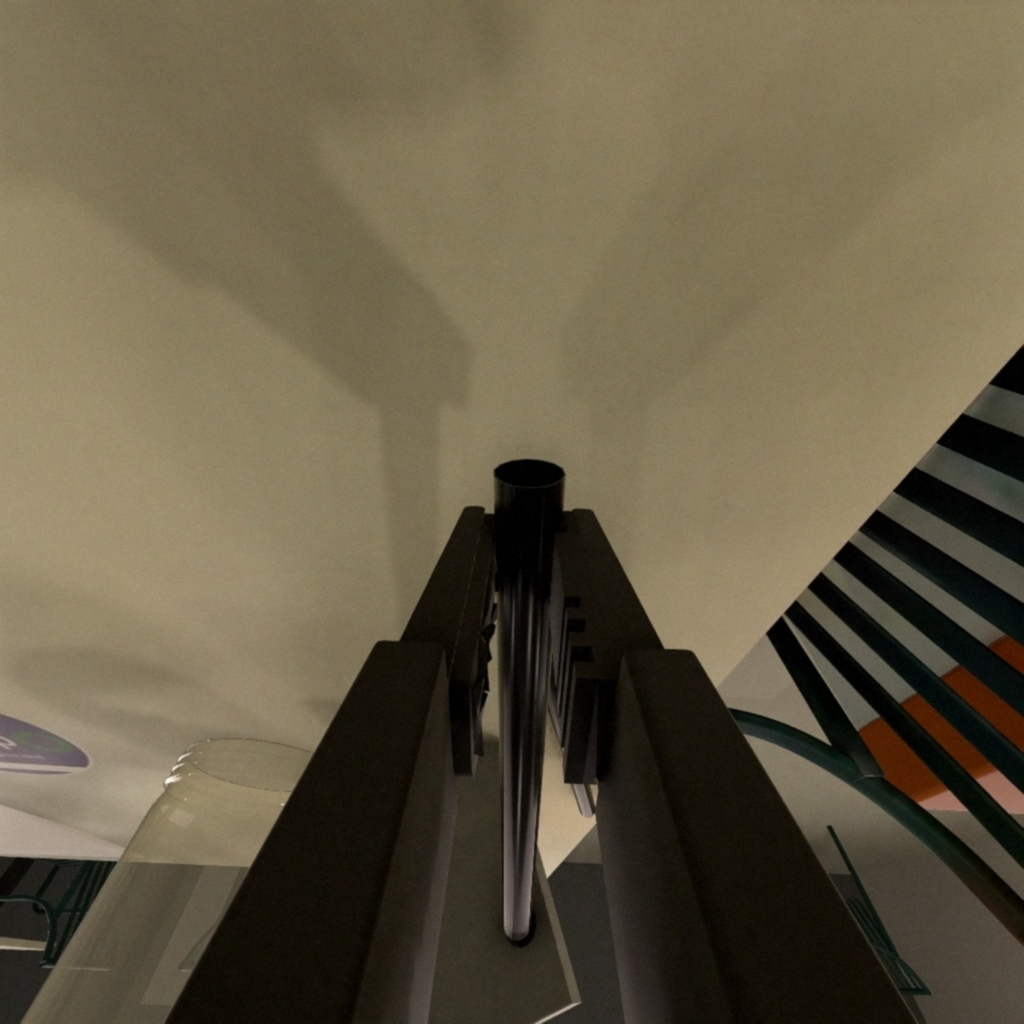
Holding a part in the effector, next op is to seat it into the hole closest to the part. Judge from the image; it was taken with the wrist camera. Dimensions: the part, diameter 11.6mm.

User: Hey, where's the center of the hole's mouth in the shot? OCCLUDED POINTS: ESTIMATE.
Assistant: [519, 922]

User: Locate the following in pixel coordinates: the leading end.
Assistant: [516, 920]

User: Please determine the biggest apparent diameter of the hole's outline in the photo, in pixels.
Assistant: 49

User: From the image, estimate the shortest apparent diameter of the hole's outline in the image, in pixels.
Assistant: 33

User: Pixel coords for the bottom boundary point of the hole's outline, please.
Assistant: [519, 947]

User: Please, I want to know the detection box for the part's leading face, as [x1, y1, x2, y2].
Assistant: [503, 901, 530, 940]

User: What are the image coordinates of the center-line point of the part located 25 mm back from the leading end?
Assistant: [517, 896]

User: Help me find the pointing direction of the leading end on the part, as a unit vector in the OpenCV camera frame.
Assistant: [0.00, 0.87, 0.49]

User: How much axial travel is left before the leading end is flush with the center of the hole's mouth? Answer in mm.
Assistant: Hard to tell when looking along the axis: about 0 to 8 mm. A side view would help.

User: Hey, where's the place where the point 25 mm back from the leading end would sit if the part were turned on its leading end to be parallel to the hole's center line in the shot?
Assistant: [503, 912]

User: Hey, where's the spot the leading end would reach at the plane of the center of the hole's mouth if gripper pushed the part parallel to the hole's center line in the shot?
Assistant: [517, 920]

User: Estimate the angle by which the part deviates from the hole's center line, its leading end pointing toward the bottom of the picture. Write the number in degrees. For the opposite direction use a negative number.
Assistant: 10

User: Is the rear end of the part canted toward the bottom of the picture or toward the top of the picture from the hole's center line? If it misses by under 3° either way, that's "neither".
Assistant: up

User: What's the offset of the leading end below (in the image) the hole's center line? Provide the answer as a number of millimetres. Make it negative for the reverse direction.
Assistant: -0.4

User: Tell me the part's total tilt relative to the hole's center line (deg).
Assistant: 15
